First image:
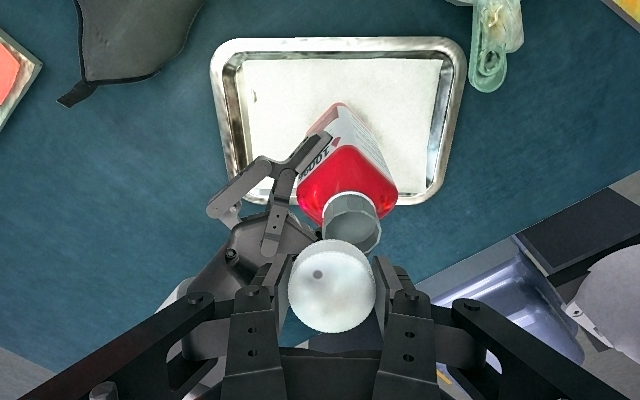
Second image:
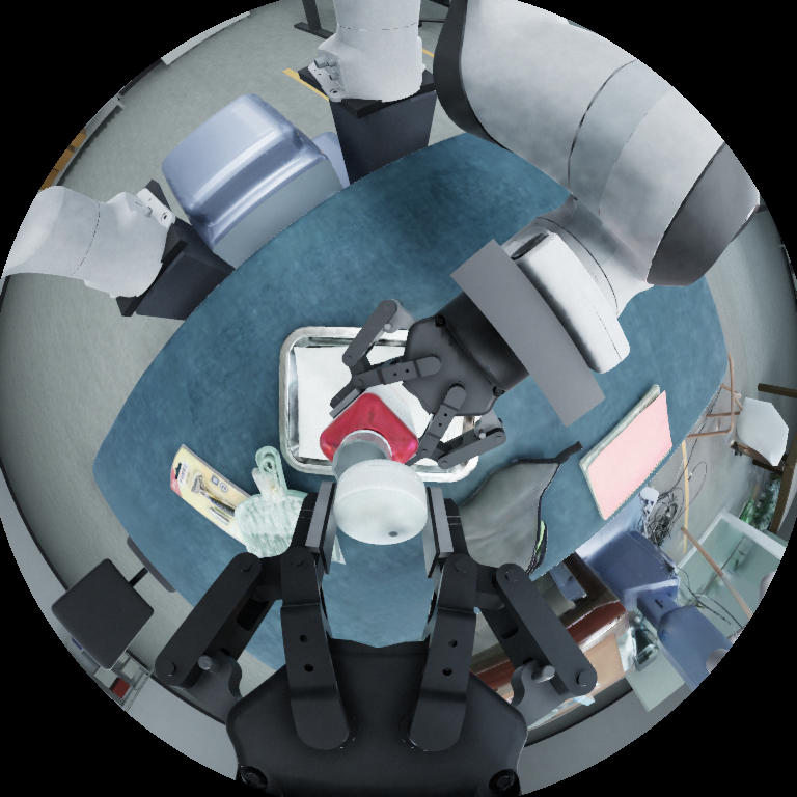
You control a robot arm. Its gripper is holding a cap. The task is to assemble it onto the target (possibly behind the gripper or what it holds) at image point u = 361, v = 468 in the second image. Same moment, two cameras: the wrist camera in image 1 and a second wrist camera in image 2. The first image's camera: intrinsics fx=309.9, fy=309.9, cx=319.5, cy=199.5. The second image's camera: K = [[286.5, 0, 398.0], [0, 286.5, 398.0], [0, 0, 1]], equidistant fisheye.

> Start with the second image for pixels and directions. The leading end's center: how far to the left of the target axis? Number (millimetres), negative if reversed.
-12

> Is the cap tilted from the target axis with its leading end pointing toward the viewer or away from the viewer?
Toward

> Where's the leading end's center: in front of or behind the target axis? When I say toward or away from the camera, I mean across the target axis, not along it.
In front

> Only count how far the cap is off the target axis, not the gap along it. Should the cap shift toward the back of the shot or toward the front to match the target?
Toward the back
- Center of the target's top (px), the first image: (351, 234)
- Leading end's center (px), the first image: (331, 277)
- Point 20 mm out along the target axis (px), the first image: (354, 257)
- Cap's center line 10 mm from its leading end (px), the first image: (331, 286)
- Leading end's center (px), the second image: (381, 491)
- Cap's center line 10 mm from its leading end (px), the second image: (380, 507)
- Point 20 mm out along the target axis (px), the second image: (357, 482)
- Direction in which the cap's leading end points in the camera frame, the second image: [-0.01, -0.47, 0.88]
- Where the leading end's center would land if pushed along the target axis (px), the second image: (383, 465)
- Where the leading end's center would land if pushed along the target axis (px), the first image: (330, 237)

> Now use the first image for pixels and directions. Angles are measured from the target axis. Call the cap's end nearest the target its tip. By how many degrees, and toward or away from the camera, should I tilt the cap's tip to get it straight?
20 degrees, toward the camera.

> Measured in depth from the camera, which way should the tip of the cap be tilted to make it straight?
Toward the camera
